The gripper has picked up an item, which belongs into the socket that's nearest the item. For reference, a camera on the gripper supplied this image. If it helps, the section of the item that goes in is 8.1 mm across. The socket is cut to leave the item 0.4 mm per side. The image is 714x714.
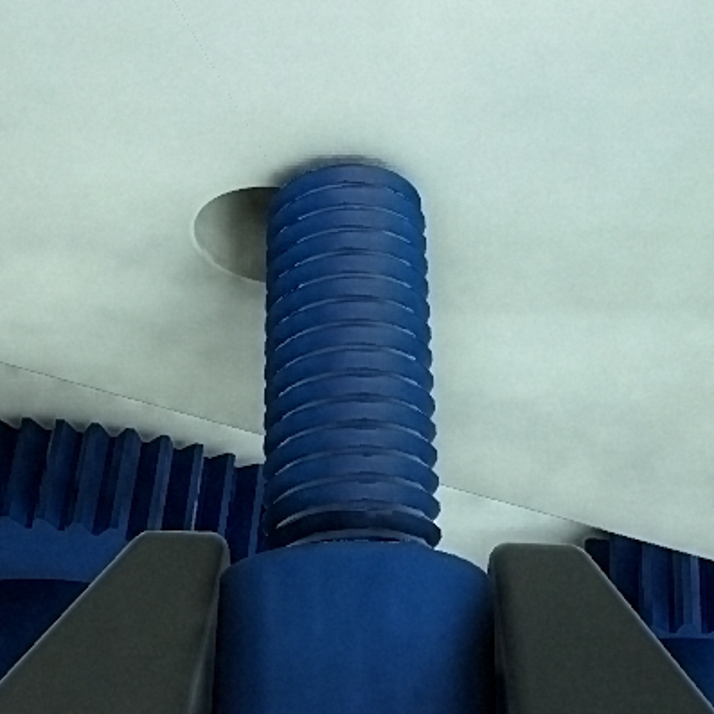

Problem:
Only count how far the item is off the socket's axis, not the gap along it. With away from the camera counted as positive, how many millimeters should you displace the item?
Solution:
4.6 mm
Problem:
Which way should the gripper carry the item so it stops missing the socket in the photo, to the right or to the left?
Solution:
It should carry it to the left.
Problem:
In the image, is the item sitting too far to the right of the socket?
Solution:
Yes
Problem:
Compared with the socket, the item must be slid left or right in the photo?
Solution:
Left
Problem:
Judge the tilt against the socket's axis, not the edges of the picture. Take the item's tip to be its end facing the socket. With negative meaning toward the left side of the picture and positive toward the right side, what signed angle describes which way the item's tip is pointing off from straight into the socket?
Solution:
-6°
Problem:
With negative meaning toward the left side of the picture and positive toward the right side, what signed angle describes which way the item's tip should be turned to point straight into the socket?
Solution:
+6°
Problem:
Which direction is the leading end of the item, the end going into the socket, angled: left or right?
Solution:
left
